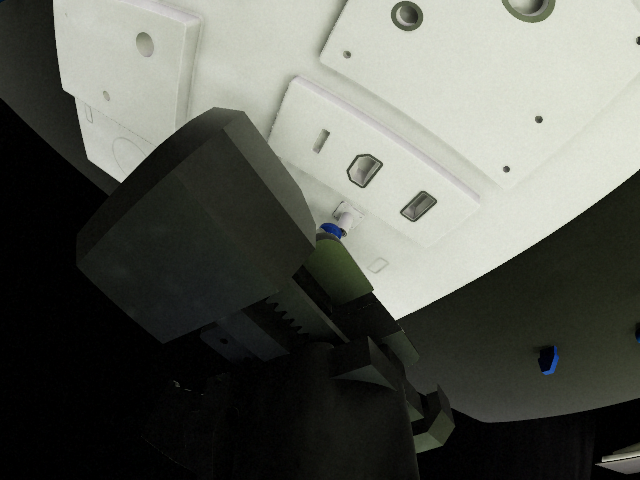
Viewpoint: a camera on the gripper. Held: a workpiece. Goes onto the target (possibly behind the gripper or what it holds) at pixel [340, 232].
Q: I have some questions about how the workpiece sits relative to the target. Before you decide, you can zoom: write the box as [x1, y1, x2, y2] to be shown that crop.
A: [280, 170, 380, 270]
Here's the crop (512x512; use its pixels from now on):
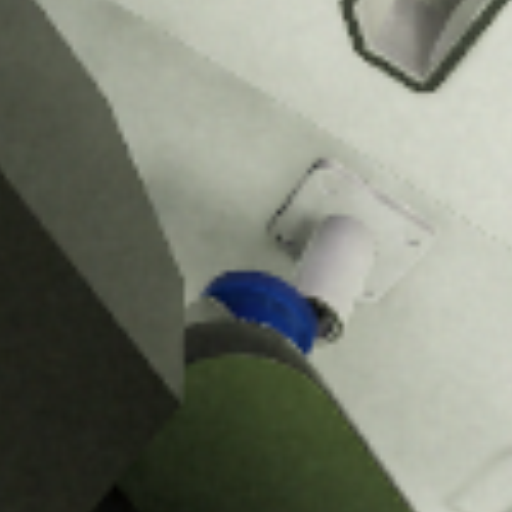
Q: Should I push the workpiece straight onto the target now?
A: Not yet. Swing the workpiece's tail end 4° to the far side, pivoting on its leading end. Move the workpiece 5.6 mm right and 4.5 mm to the far side. Then guide it straight on.
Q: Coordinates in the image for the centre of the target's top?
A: (308, 322)
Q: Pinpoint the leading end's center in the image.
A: (260, 314)
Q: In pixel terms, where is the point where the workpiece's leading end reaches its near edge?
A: (278, 274)
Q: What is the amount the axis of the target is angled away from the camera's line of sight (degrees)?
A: 50
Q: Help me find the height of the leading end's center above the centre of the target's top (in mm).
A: 5.7
